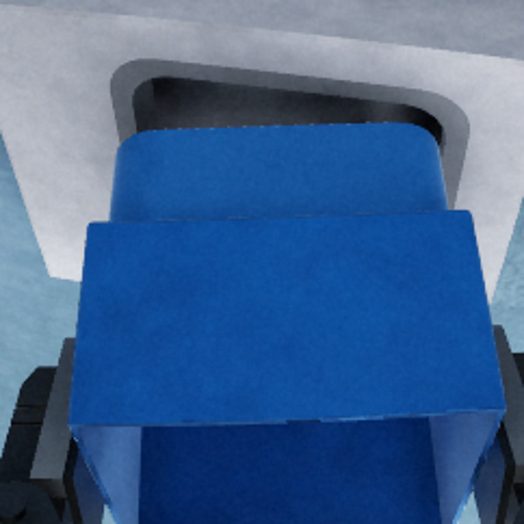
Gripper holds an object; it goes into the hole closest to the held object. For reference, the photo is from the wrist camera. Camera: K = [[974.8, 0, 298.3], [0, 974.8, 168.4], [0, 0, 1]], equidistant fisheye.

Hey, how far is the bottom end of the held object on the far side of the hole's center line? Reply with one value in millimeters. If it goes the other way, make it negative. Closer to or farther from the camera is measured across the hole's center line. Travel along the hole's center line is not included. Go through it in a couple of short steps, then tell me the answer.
Leading end at x=278, y=225, hole at x=286, y=192
Gap along the axis ≈ 10.5 mm
Pushed straight in, it lands at x=287, y=184
Its miss has a component of 8.4 px toward the camera
Scale that way ≈ 2.99 px/mm
Offset = 8.4 / 2.99 = 2.8 mm
=> -2.8

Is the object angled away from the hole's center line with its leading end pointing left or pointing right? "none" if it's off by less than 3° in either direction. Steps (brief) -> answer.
Leading end at x=278, y=225
50 mm back along its center line: x=287, y=459
If it were straight, that would be at x=229, y=456
The difference has a component of 57.5 px right
At about 5.88 px/mm, that's 57.5 / 5.88 = 9.8 mm
Its back end leans asin(9.8 / 50) = 11° that way, so its leading end points left
=> left

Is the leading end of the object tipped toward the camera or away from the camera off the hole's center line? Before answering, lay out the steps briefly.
If it were straight, the object would be seen about 54° from end-on
It's seen about 53° from end-on
Its back end leans 54 - 53 = 1° toward the camera, so its leading end points away from the camera
=> away

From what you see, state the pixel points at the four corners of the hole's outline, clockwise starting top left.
x=126, y=71, x=451, y=110, x=417, y=291, x=159, y=256

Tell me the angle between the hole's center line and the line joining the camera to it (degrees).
52°

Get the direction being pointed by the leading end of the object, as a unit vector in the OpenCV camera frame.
[-0.04, -0.76, 0.64]

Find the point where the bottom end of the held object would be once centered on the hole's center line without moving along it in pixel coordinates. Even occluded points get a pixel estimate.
x=277, y=233
